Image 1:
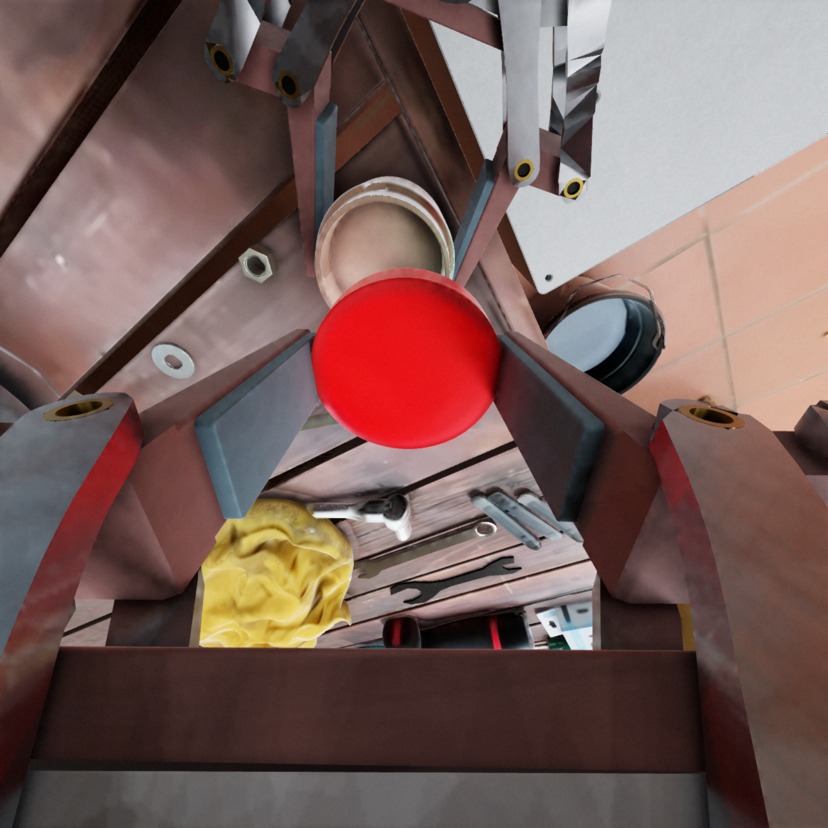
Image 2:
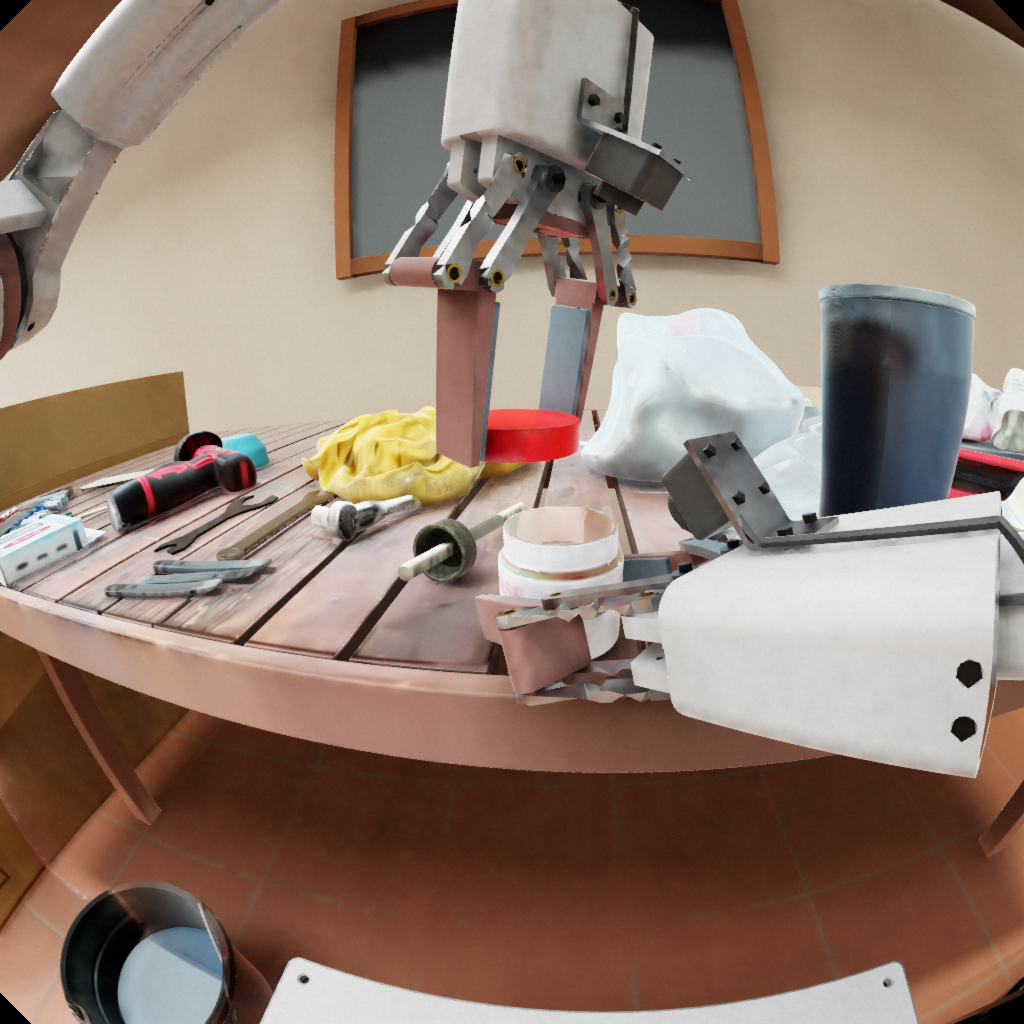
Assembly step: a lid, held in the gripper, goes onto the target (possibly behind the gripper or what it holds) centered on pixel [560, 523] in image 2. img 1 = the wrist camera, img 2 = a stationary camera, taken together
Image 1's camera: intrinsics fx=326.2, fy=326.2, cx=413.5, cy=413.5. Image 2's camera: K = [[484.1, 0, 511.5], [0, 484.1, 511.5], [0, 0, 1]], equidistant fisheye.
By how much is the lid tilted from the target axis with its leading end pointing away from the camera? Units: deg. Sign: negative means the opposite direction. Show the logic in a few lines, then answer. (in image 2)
If it were straight, the lid would be seen about 79° from end-on
It's seen about 77° from end-on
Its back end leans 79 - 77 = 2° nearer to the camera, so its leading end points further from the camera
=> 2
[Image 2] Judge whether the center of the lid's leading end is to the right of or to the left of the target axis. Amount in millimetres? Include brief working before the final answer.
Leading end at x=514, y=446, target at x=560, y=523
Gap along the axis ≈ 34.5 mm
Pushed straight on, it lands at x=517, y=522
Its miss has a component of 42.9 px to the left
Scale that way ≈ 2.25 px/mm
Offset = 42.9 / 2.25 = 19.1 mm
=> left, 19.1 mm
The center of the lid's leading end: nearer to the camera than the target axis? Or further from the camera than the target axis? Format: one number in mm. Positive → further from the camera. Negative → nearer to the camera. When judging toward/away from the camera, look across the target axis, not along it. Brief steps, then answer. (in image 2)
Image 2: leading end at x=514, y=446, target at x=560, y=523
Image 1: leading end at x=407, y=359, target at x=382, y=275
Let g be the gap along the axis, d the offset away from image 2's camera, and s the offset to the right in image 2
s ≈ -19.1 mm
In image 2 it looks 33.0 mm out along the axis: 0.94 g + 0.35 d + 0.02 s = 33.0
In image 1 it looks 21.7 mm out along the axis: 0.27 g + 0.81 d - 0.52 s = 21.7
Solving: g = 34.4 mm, d = 3.1 mm
=> 3.1
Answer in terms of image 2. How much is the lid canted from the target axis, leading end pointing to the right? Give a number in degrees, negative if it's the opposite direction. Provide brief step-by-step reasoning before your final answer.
Leading end at x=514, y=446
10 mm back along its center line: x=514, y=423
If it were straight, that would be at x=513, y=423
The difference has a component of 1.0 px to the right
At about 2.36 px/mm, that's 1.0 / 2.36 = 0.4 mm
Its back end leans asin(0.4 / 10) = 2° that way, so its leading end points to the left
=> -2
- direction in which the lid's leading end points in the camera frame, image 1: [0.01, -0.58, 0.82]
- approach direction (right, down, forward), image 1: [0.00, -0.62, 0.79]
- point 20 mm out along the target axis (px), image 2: x=559, y=479
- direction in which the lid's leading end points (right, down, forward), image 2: [0.01, 0.94, 0.35]
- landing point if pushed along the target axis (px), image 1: x=408, y=318
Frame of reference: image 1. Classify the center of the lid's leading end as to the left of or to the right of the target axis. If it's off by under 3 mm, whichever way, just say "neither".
right
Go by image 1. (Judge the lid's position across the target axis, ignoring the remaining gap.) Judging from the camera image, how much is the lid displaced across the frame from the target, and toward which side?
12.2 mm toward the right
